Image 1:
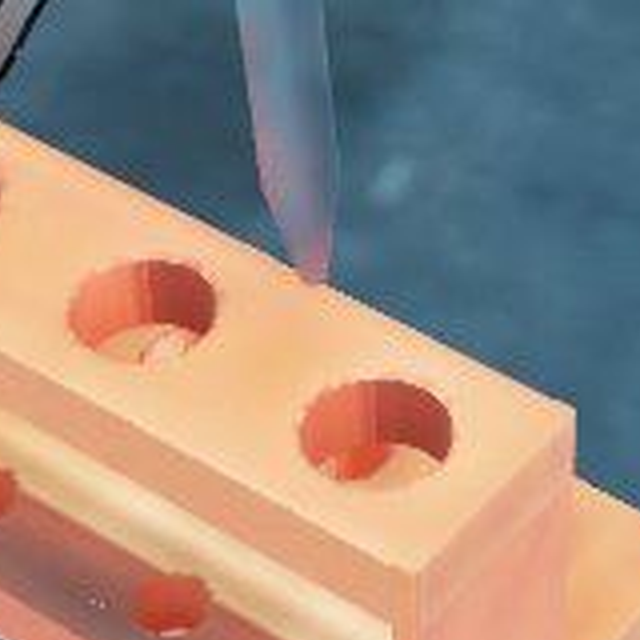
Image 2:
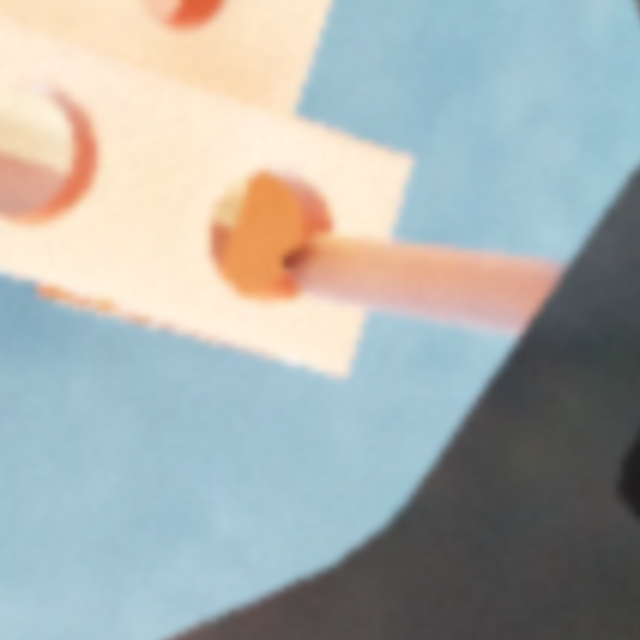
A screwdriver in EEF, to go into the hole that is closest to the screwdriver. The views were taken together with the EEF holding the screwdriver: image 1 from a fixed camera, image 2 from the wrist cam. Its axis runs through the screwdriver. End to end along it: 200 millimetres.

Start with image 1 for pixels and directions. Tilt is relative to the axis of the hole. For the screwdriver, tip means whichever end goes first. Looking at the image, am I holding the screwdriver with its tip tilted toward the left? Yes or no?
No
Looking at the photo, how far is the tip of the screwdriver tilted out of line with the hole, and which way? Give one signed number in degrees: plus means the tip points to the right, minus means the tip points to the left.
3°
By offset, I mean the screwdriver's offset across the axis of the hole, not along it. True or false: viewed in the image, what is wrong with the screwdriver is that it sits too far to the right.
False
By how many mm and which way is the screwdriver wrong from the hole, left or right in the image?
4.4 mm left
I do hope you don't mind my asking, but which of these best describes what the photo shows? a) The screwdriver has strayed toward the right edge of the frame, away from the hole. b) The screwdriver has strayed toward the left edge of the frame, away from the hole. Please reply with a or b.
b
